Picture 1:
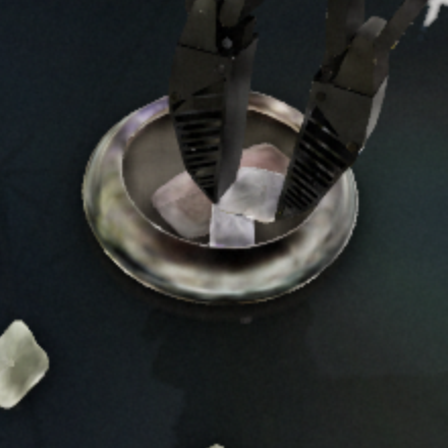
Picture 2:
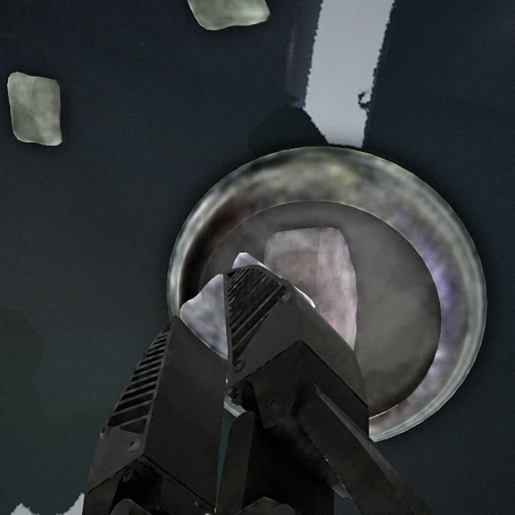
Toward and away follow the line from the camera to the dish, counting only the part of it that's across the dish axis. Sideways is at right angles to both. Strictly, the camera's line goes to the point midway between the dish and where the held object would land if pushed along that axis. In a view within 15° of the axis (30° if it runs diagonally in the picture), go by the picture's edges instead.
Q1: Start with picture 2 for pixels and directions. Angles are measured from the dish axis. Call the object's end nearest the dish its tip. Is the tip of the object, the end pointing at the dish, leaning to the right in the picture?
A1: No
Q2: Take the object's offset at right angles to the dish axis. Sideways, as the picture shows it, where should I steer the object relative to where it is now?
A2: Further right
